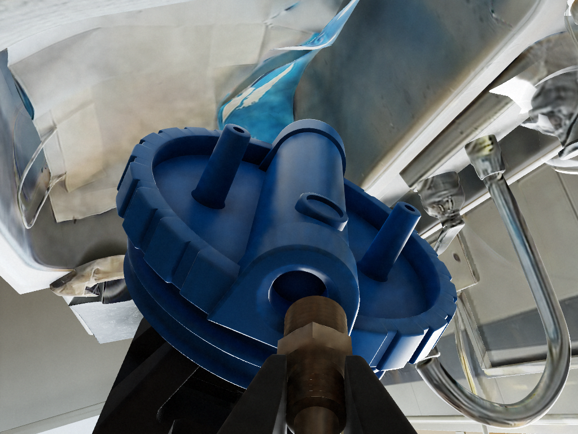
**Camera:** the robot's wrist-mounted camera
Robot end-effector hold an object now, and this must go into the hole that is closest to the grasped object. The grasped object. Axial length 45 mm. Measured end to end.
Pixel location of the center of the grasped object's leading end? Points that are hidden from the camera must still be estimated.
[315, 319]

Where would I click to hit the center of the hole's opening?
[298, 301]

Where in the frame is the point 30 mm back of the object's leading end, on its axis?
[316, 426]

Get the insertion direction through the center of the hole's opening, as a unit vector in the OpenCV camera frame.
[0.05, -0.40, 0.91]

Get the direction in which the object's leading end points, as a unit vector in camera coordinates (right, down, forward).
[0.03, -0.47, 0.88]

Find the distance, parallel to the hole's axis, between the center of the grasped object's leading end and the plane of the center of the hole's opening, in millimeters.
7 mm

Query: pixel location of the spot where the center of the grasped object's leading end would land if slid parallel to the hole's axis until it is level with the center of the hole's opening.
[315, 301]

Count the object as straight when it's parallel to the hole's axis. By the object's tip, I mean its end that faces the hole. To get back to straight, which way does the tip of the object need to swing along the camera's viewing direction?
Away from the camera

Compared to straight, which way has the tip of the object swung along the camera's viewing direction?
Toward the camera

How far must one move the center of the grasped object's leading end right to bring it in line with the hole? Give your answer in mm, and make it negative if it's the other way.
-4

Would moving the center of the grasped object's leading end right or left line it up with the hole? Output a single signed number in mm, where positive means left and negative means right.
4

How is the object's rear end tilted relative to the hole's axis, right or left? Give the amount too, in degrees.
Right, 1°

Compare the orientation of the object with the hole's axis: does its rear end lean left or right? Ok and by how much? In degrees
Right, 1°
